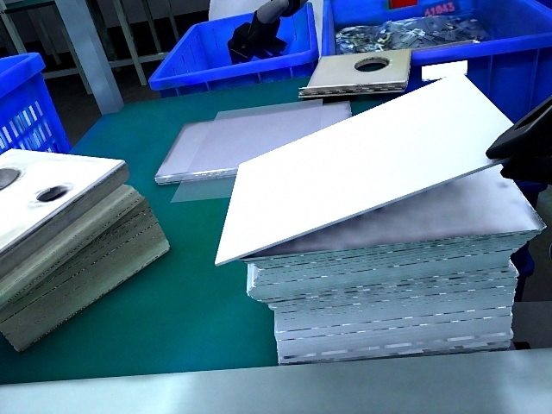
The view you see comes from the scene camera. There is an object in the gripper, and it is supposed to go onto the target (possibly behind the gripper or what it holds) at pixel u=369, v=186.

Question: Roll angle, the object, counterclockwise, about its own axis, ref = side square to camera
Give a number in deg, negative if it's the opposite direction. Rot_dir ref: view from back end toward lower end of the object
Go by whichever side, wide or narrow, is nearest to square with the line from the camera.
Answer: -6

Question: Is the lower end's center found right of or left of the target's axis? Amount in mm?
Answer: 8.9 mm left

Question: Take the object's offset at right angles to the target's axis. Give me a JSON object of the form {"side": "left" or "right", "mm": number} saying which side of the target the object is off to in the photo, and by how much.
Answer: {"side": "left", "mm": 8.9}

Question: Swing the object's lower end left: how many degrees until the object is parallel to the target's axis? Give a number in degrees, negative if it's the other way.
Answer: 16

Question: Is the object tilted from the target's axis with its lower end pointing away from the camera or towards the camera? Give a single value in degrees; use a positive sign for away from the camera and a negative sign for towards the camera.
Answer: -1

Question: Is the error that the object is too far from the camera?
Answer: No

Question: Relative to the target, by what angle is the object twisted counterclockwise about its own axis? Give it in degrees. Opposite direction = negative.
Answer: 1
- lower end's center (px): (351, 160)
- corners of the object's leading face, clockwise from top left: (240, 166), (461, 73), (538, 150), (215, 267)
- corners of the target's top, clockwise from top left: (251, 158), (477, 128), (547, 228), (230, 260)
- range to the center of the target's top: 28.6 cm
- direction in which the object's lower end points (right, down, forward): [0.43, 0.78, 0.46]
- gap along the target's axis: 23.6 mm
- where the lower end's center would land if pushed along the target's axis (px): (354, 196)
